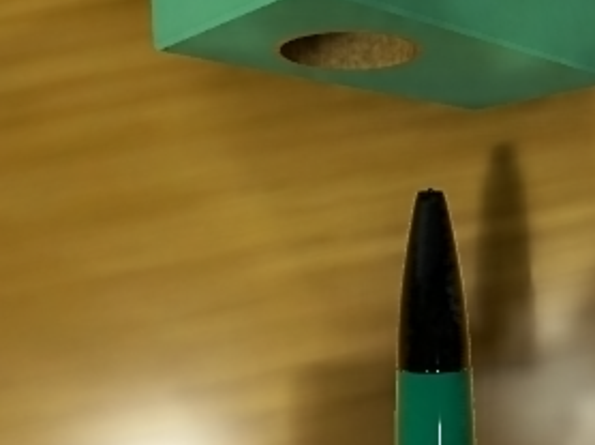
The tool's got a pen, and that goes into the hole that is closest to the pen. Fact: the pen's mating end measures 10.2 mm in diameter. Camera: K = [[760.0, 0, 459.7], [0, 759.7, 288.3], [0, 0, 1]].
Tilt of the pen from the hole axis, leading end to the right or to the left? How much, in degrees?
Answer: right, 1°
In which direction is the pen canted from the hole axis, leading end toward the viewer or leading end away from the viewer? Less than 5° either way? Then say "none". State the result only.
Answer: none
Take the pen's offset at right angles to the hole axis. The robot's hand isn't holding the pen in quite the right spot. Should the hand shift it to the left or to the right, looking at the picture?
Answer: It should shift it to the left.
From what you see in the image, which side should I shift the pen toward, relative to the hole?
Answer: The left
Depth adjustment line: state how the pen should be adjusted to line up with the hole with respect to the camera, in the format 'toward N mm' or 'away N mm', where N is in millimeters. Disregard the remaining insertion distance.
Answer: toward 4 mm
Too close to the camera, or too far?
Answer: Too far.
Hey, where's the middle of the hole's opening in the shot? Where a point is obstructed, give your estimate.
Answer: [349, 52]
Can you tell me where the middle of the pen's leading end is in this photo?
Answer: [430, 188]
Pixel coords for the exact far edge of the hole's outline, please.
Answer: [353, 69]
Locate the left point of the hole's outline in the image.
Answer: [279, 53]
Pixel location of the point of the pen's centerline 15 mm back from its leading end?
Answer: [432, 308]
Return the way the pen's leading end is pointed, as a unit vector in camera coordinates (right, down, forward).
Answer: [-0.02, -1.00, -0.05]
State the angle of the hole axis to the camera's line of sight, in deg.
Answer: 75°
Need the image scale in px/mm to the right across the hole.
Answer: 8.5
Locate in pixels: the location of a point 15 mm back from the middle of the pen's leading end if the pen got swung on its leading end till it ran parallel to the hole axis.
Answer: [434, 308]
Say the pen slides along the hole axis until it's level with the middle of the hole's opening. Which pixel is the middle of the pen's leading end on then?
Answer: [425, 60]
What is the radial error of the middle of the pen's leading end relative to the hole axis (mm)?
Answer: 10 mm
